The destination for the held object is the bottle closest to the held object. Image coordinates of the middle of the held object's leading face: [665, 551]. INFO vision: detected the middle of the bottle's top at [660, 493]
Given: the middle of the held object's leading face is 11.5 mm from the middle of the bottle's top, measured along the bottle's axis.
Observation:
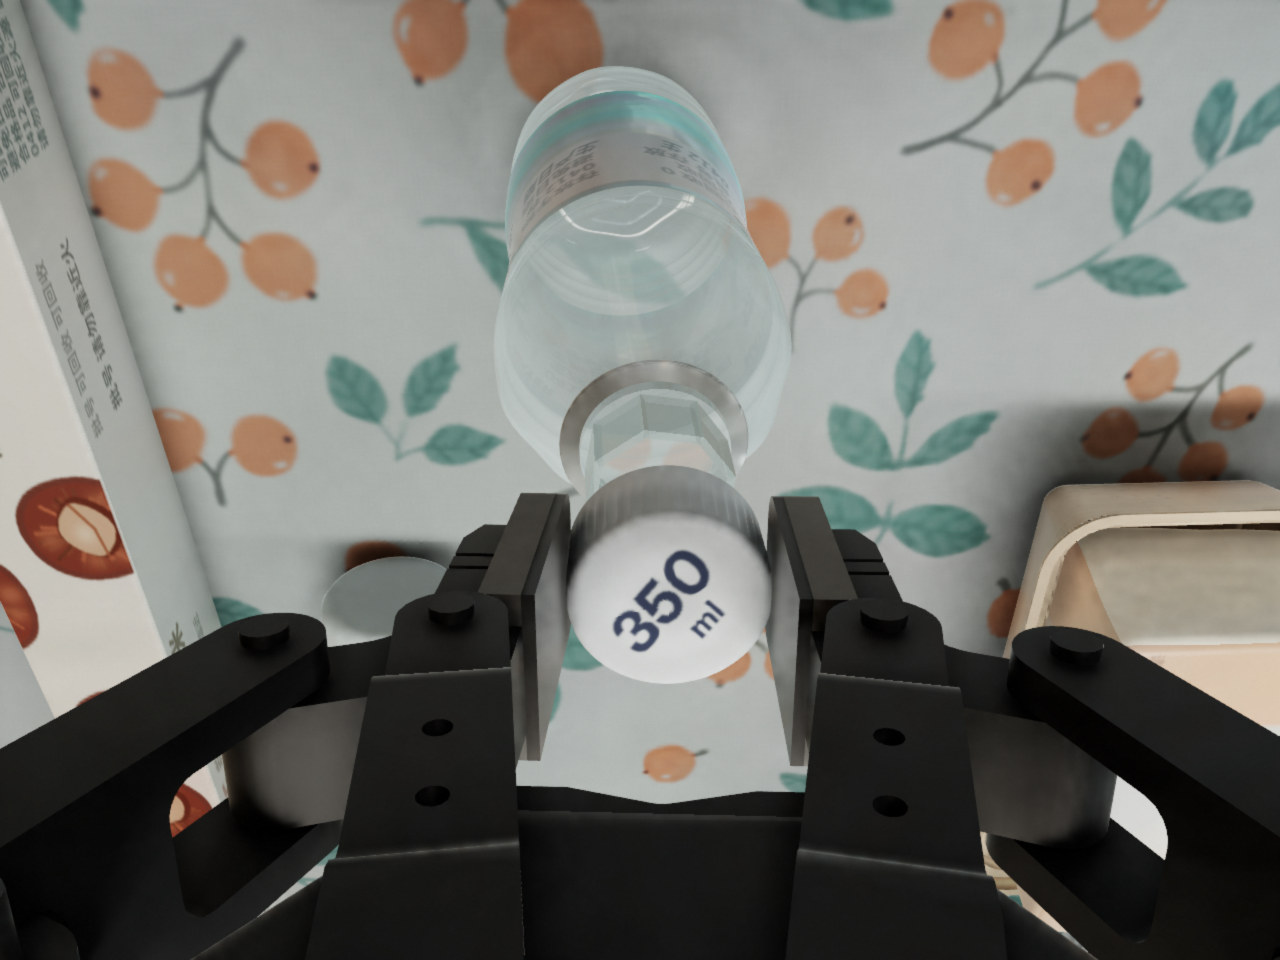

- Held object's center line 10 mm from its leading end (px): [668, 586]
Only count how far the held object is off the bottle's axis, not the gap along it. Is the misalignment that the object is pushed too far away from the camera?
Yes
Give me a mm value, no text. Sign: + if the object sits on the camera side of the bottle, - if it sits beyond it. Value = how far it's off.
-3
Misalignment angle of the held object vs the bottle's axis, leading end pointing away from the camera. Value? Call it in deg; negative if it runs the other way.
7
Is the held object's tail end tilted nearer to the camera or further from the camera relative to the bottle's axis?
Nearer
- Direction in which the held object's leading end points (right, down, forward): [-0.03, -0.46, 0.89]
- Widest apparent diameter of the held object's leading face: 194 px
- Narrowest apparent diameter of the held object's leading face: 165 px
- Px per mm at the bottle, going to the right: 6.3
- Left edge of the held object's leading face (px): [569, 562]
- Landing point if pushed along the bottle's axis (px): [659, 507]
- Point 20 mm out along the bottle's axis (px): [670, 573]
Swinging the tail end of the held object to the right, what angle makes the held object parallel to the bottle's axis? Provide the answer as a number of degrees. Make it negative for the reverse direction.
1
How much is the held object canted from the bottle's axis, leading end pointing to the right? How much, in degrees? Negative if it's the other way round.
1
